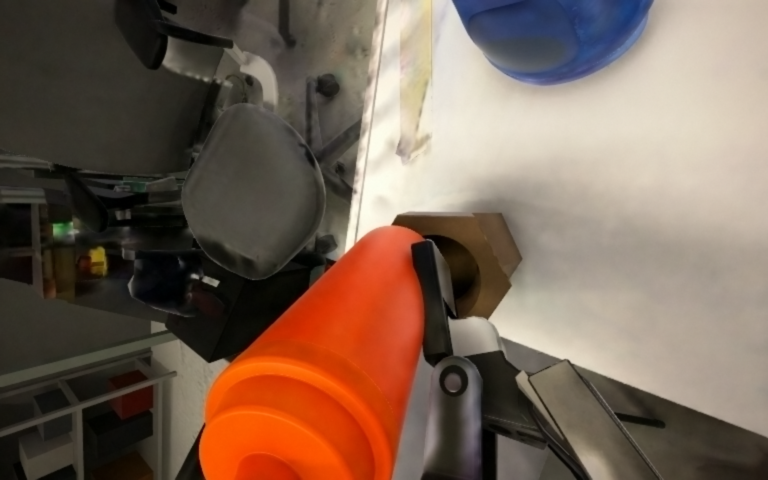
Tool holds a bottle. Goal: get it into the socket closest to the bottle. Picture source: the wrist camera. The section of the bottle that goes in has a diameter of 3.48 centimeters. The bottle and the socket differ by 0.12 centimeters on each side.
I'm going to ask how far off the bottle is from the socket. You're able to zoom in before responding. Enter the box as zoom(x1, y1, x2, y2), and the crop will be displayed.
zoom(140, 60, 560, 480)
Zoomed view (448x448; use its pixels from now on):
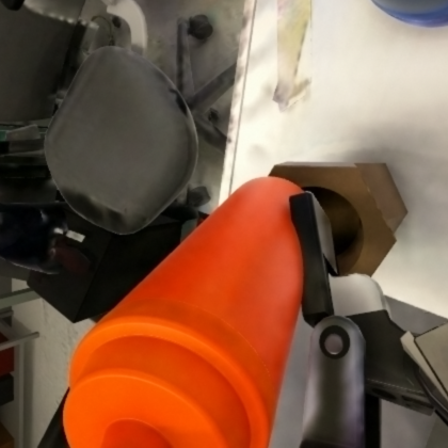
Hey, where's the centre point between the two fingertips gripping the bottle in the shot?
(256, 220)
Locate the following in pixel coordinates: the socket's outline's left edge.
(263, 233)
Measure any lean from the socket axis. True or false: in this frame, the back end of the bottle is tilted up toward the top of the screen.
False
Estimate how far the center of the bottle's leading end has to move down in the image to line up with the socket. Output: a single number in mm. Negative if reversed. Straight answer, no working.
5.8
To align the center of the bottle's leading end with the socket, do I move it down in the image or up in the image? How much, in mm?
down, 5.8 mm
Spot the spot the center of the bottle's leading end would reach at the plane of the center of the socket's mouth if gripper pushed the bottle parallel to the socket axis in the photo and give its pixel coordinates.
(272, 219)
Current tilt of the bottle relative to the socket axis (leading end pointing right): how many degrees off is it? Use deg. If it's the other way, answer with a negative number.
2
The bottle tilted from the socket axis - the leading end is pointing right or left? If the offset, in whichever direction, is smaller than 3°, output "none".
none
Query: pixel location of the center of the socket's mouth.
(312, 235)
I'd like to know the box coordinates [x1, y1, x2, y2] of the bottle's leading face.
[227, 175, 318, 262]
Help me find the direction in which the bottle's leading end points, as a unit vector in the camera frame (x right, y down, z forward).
[0.23, -0.28, 0.93]
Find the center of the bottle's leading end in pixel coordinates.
(271, 220)
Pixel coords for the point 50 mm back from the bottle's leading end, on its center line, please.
(231, 291)
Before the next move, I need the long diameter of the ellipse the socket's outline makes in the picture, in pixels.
101 px
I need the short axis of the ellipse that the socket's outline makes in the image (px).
96 px
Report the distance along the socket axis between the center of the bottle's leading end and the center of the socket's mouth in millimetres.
Hard to tell from nearly end-on: about 0 to 15 mm. A side view would settle it.
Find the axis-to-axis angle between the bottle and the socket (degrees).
10°
